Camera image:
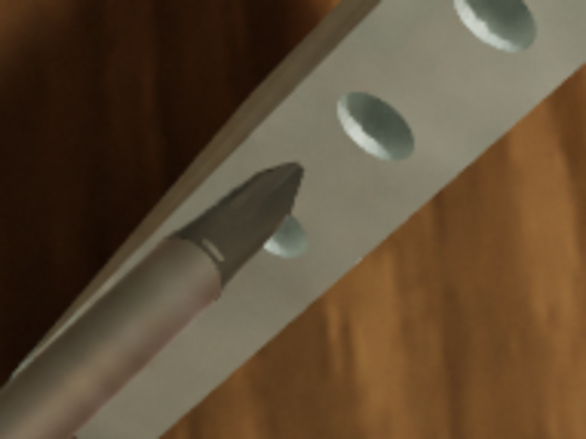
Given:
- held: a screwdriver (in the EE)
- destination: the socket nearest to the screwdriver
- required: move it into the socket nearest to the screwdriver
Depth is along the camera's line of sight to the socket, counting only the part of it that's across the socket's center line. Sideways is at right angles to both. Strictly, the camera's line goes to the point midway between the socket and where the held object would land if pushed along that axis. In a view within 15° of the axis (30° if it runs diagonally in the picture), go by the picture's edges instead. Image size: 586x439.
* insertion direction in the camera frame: [0.50, -0.66, 0.56]
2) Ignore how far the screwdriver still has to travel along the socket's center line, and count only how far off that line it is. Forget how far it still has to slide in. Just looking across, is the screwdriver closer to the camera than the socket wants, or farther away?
farther away
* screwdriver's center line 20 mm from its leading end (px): (148, 307)
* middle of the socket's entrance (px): (375, 126)
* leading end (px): (298, 167)
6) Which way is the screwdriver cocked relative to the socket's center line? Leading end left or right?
right
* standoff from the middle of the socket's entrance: 0.0060 m
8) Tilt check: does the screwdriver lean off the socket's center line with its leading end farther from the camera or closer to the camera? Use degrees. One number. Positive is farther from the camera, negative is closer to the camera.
10
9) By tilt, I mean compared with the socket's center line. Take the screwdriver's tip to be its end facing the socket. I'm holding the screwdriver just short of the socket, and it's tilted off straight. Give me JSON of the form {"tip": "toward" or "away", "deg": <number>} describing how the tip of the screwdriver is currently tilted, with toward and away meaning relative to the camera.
{"tip": "away", "deg": 10}
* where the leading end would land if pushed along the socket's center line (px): (339, 117)
